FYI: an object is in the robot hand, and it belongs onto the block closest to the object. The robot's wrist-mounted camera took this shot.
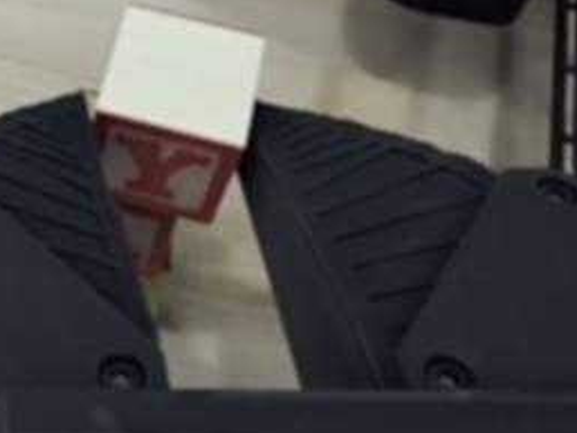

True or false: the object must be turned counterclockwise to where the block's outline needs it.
True
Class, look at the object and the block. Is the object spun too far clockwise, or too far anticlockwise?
clockwise
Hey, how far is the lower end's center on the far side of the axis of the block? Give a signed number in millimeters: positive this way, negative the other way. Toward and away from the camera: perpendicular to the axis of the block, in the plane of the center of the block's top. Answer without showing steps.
-2.0
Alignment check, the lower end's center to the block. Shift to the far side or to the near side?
far side
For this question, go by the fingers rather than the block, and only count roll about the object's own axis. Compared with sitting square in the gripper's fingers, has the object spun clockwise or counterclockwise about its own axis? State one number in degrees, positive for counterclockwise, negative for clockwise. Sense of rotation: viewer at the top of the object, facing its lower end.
-17.9
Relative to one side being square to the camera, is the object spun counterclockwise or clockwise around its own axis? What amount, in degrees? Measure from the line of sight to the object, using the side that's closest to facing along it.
2.7 deg counterclockwise
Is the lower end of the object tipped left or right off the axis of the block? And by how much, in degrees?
1.3 deg left
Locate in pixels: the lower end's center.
[157, 153]
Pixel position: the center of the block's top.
[124, 149]
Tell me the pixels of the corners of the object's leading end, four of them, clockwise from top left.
[109, 87], [232, 118], [210, 226], [78, 190]
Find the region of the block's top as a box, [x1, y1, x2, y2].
[47, 86, 197, 218]
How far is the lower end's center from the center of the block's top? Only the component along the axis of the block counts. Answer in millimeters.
4.2 mm
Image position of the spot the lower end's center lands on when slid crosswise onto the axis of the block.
[126, 138]
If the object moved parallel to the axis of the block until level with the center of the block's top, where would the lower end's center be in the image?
[154, 164]
